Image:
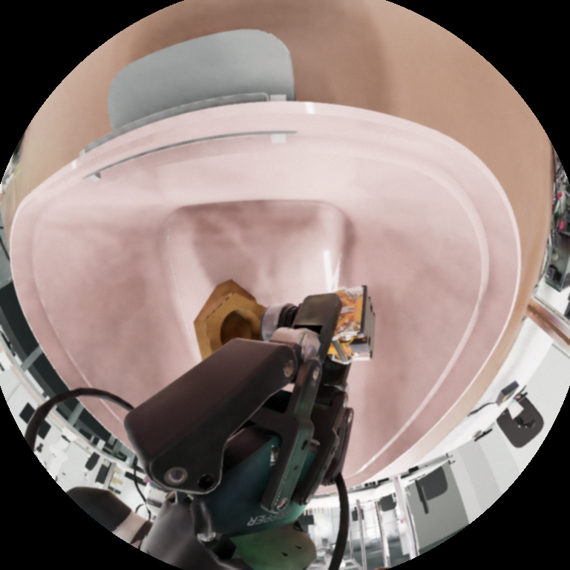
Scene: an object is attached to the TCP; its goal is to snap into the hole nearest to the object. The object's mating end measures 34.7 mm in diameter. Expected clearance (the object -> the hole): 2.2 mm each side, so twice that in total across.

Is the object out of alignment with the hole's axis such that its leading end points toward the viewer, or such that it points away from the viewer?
toward
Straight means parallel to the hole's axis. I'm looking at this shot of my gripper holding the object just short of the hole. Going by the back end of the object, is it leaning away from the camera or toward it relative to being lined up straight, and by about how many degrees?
Away from the camera, 12°
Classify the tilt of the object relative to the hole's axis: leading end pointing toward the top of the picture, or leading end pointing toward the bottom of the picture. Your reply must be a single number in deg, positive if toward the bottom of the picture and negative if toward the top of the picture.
-3
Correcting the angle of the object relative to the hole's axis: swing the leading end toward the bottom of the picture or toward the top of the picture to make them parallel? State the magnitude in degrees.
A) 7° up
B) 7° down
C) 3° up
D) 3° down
D
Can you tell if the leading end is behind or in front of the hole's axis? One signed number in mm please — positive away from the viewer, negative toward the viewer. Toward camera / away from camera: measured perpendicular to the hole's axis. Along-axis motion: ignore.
11.9
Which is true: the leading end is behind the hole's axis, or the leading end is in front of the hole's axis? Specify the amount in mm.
behind, 11.9 mm
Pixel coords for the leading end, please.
[273, 329]
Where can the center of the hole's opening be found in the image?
[243, 335]
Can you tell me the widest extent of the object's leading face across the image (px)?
47 px
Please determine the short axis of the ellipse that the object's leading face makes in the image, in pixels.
28 px
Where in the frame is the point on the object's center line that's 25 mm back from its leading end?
[305, 327]
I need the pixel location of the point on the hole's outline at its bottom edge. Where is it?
[246, 361]
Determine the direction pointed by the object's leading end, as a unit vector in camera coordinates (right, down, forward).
[-0.83, 0.15, 0.53]
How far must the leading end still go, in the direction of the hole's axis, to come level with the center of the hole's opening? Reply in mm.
20.1 mm
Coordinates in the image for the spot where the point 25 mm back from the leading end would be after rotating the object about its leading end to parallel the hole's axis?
[300, 326]
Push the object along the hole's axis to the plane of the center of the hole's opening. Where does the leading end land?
[256, 330]
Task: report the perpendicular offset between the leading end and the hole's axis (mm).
12.2 mm
